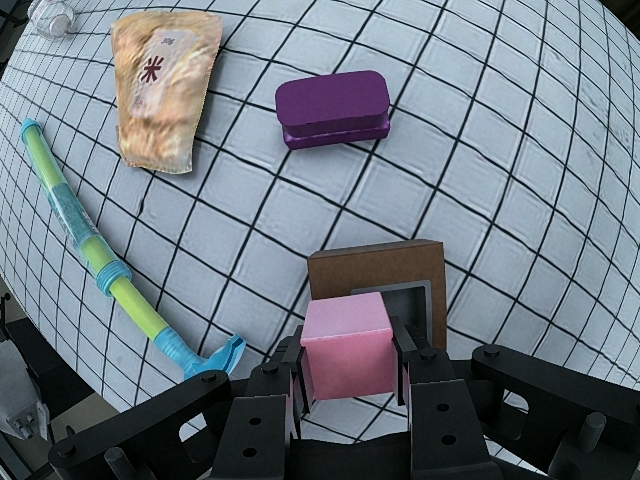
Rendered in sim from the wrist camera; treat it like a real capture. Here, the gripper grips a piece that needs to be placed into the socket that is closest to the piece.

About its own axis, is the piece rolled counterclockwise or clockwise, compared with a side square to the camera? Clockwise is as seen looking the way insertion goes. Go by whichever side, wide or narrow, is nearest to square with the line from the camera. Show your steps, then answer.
Across its leading end, its midline runs from (314, 329) to (383, 320)
Square to the camera, that would run from (314, 327) to (383, 322)
So it's rolled about 4° counterclockwise
Answer: counterclockwise

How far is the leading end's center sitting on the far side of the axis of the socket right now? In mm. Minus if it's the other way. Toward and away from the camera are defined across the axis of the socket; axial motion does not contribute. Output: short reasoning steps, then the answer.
Leading end at (348, 325), socket at (393, 321)
Gap along the axis ≈ 6.1 mm
Pushed straight in, it lands at (348, 321)
Its miss has a component of 11.5 px to the near side
Scale that way ≈ 1.86 px/mm
Offset = 11.5 / 1.86 = 6.2 mm
Answer: -6.2

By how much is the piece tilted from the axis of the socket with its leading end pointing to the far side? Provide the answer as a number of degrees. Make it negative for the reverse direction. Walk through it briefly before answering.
Leading end at (348, 325)
30 mm back along its center line: (350, 365)
If it were straight, that would be at (348, 353)
The difference has a component of 13.4 px to the far side
At about 2.31 px/mm, that's 13.4 / 2.31 = 5.8 mm
Its back end leans asin(5.8 / 30) = 11° that way, so its leading end points to the near side
Answer: -11

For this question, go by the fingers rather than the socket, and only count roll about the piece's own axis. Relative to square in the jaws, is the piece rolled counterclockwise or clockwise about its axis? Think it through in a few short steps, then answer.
Across its leading end, its midline runs from (314, 329) to (383, 320)
Square in the fingers, that would run from (314, 328) to (383, 321)
So it's rolled about 2° counterclockwise
Answer: counterclockwise

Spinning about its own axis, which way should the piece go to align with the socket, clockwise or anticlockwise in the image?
It should go clockwise.

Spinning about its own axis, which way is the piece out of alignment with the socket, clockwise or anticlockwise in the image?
It's out anticlockwise.
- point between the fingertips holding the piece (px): (350, 346)
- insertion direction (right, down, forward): [0.10, -0.05, 0.99]
